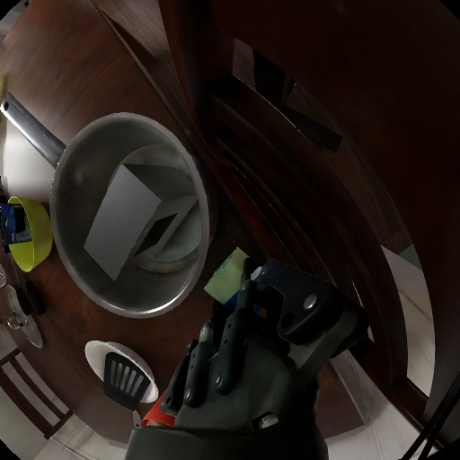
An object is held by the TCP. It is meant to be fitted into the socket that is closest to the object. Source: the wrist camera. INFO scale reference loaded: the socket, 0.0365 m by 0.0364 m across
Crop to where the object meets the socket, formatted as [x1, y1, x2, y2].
[70, 120, 250, 300]
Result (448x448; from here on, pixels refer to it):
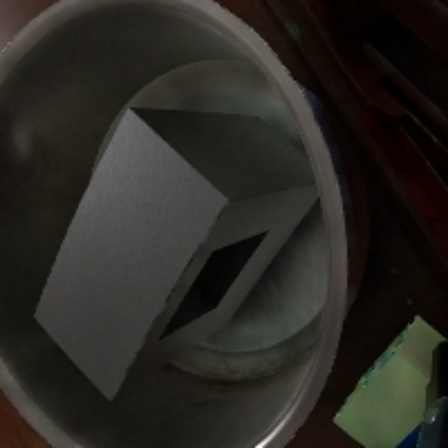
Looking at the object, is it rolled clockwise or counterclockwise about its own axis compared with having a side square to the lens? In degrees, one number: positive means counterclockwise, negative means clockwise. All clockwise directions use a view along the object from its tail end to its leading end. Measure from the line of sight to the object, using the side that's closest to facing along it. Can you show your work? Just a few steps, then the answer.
Across its leading end, its midline runs from [347, 397] to [407, 331]
Square to the camera, that would run from [344, 405] to [408, 327]
So it's rolled about 29° counterclockwise
Answer: +29
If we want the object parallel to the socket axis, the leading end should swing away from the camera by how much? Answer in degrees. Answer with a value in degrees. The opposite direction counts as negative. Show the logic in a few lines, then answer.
If it were straight, the object would be seen about 95° from end-on
It's seen about 94° from end-on
Its tail end leans 95 - 94 = 1° closer to the camera, so its leading end points farther from the camera
Answer: -1
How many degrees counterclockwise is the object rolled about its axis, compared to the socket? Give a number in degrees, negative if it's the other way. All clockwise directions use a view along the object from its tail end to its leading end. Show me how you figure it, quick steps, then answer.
Across its leading end, its midline runs from [347, 397] to [407, 331]
Matched to the socket, that would run from [347, 398] to [408, 331]
So it's rolled about 2° counterclockwise
Answer: +2
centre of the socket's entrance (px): [214, 283]
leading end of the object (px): [376, 366]
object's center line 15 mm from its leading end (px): [413, 396]
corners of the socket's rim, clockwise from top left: [213, 251], [270, 229], [216, 307], [157, 341]
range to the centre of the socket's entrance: 16.9 cm
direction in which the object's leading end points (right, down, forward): [-0.77, -0.64, 0.00]
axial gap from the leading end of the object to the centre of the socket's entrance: 54.8 mm
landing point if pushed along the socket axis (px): [246, 252]
